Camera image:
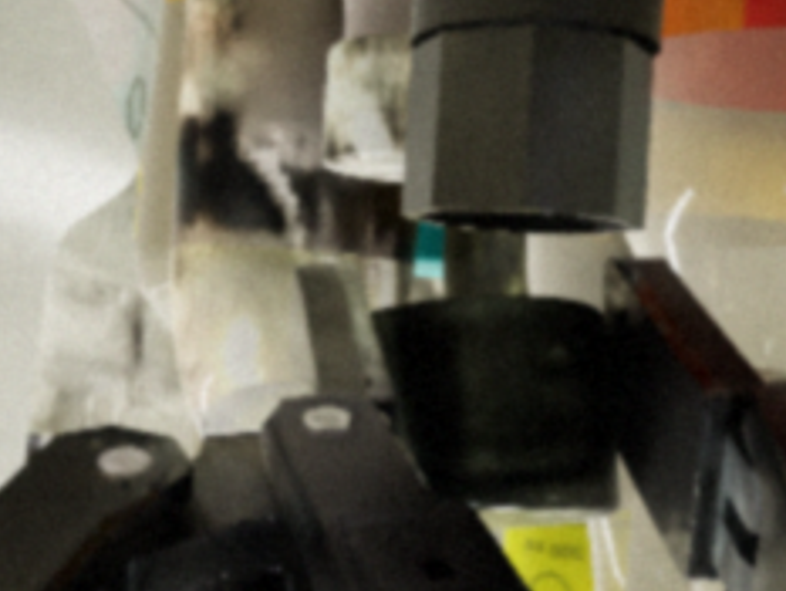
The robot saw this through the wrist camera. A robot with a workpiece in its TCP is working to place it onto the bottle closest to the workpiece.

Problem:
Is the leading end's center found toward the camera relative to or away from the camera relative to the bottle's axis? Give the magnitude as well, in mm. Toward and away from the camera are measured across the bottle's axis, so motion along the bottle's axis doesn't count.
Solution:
Hard to tell from this view: probably between 1 mm away and 18 mm away. A closer look or another angle would help.

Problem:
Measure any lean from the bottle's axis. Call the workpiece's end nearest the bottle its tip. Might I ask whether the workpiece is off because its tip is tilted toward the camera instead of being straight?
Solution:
No

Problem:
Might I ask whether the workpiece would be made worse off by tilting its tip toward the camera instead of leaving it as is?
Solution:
No

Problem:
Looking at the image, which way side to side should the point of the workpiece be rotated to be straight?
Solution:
Right

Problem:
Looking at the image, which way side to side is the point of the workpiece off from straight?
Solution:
Left
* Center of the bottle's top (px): [520, 222]
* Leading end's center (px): [467, 324]
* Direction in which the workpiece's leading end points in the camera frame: [-0.03, -0.96, 0.27]
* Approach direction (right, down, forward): [0.08, -0.99, 0.08]
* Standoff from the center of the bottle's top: 12 mm
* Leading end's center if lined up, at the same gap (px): [513, 325]
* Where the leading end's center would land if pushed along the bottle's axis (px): [473, 226]
